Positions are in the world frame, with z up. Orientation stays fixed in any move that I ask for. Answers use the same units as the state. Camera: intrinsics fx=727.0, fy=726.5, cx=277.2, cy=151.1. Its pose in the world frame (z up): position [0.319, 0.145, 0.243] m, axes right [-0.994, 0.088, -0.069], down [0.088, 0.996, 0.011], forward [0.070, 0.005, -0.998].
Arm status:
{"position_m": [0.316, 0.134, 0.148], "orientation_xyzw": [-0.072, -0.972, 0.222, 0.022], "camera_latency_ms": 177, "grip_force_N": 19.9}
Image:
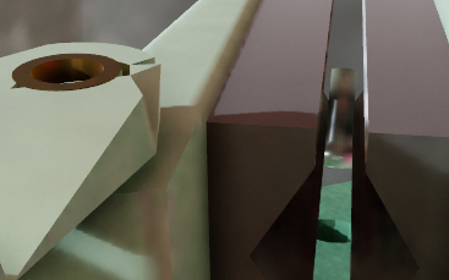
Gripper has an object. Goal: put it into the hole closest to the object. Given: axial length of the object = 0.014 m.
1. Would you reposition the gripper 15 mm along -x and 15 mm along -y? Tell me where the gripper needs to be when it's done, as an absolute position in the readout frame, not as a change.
[0.301, 0.119, 0.148]
